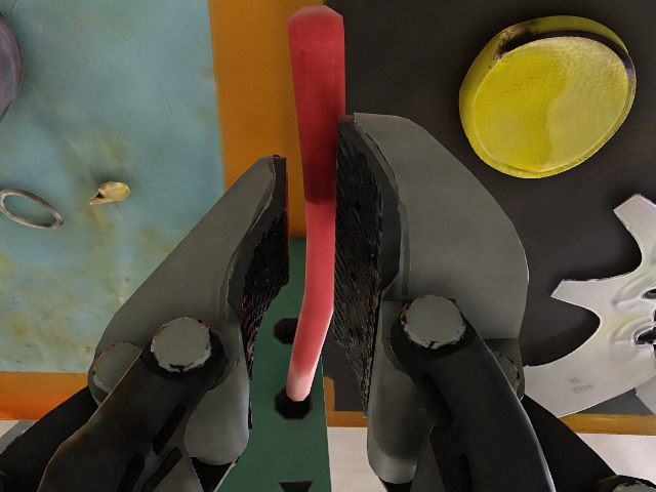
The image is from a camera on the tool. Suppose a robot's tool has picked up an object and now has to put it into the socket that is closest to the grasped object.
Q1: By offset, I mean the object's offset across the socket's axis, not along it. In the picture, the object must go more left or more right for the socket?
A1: More left
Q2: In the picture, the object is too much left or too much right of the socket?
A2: Too much right
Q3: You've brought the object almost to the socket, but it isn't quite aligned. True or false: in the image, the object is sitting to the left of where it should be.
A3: False
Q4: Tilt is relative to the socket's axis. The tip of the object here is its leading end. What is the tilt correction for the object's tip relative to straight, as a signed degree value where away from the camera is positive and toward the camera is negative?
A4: -16°
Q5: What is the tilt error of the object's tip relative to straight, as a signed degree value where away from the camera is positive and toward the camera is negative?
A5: +16°
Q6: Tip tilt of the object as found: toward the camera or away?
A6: As found, the tip is tilted 16° away from the camera.
